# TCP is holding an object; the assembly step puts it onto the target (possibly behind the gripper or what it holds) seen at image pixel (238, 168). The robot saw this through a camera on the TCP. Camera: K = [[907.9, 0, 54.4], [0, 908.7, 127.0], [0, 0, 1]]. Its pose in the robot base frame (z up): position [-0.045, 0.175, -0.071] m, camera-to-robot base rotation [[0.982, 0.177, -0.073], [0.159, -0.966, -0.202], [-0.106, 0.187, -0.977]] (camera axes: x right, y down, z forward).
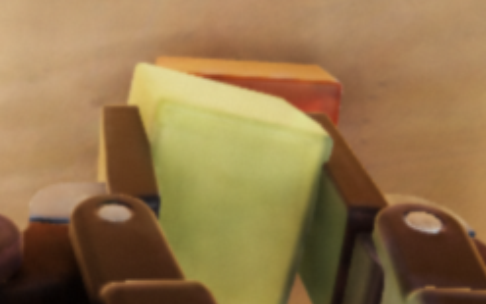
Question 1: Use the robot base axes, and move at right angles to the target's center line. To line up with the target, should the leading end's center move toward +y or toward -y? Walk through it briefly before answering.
Move to the right ≈ 9.5 mm, along [0.99, 0.16, 0.00]
Move toward the bottom of the picture ≈ 2.6 mm, along [0.16, -0.99, 0.00]
y: 9.5 × 0.16 + 2.6 × -0.99 = -1.1 mm
So: -y

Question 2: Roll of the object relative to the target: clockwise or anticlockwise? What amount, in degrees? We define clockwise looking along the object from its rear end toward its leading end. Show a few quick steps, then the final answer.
Across its leading end, its midline runs from [117, 145] to [266, 176]
Matched to the target, that would run from [116, 155] to [268, 165]
So it's rolled about 9° clockwise
So: 9 deg clockwise

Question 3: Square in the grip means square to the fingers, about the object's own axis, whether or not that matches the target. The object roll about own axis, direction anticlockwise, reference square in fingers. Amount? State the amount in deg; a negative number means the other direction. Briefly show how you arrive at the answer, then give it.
Across its leading end, its midline runs from [117, 145] to [266, 176]
Square in the fingers, that would run from [116, 155] to [268, 165]
So it's rolled about 8° clockwise
So: -8

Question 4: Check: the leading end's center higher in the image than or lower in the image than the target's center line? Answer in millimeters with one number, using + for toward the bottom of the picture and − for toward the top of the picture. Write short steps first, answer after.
Leading end at [191, 160], target at [238, 168]
Gap along the axis ≈ 4.9 mm
Pushed straight on, it lands at [190, 155]
Its miss has a component of 12.6 px toward the top of the picture
Scale that way ≈ 4.91 px/mm
Offset = 12.6 / 4.91 = 2.6 mm
So: -2.6

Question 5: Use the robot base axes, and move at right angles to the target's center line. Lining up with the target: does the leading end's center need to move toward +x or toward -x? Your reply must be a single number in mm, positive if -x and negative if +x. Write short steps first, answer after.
Move to the right ≈ 9.5 mm, along [0.99, 0.16, 0.00]
Move toward the bottom of the picture ≈ 2.6 mm, along [0.16, -0.99, 0.00]
x: 9.5 × 0.99 + 2.6 × 0.16 = 9.8 mm
So: -9.8

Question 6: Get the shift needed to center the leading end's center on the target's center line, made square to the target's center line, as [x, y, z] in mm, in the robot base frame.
[9.7, -1.0, 0.0]

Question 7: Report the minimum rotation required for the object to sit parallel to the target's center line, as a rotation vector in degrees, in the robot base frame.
[-3, -2, 0]

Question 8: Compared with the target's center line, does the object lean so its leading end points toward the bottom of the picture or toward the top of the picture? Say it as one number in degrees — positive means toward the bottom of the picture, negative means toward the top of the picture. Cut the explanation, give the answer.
-4

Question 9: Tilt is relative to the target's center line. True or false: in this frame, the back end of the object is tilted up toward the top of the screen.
False

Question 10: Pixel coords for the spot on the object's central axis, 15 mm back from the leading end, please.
[197, 184]

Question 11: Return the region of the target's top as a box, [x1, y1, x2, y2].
[138, 70, 344, 265]

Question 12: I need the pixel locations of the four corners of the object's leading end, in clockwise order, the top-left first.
[136, 61], [288, 92], [244, 256], [99, 225]

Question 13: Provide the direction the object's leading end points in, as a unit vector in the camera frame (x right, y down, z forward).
[0.08, -0.25, 0.97]
